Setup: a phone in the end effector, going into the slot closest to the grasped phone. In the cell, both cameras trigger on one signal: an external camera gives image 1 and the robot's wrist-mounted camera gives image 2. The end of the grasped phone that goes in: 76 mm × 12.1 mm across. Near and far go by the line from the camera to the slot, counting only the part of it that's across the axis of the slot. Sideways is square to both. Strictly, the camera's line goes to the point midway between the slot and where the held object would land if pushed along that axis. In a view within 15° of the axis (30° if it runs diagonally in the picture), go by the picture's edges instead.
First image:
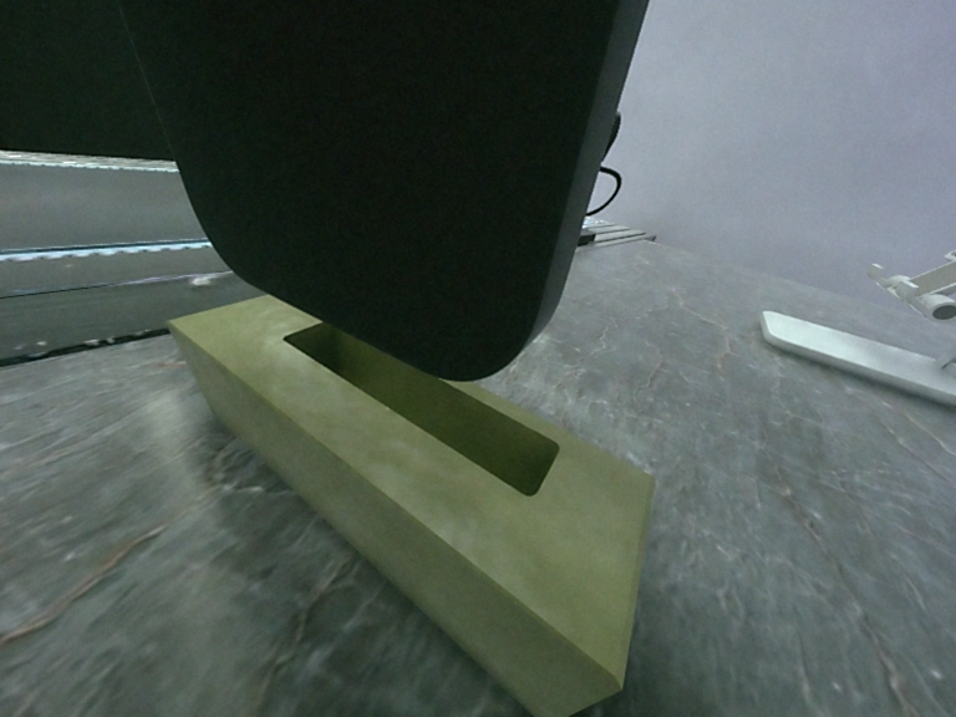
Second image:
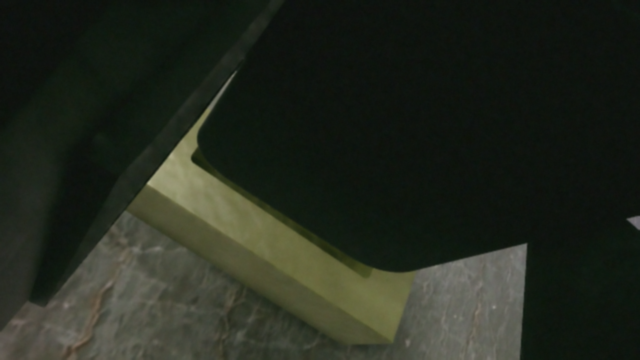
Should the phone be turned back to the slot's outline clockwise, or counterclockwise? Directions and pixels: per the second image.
clockwise

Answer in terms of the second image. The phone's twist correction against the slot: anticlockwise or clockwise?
The twist correction is clockwise.

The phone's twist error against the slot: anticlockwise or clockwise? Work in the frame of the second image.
The twist error is anticlockwise.

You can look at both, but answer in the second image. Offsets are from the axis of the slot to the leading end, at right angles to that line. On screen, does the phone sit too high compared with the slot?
No

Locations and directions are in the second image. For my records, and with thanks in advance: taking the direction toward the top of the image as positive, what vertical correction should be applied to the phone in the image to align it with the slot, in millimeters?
+0.7 mm

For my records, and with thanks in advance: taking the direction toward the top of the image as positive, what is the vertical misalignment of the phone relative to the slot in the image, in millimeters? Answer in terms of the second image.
-0.7 mm

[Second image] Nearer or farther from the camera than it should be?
nearer
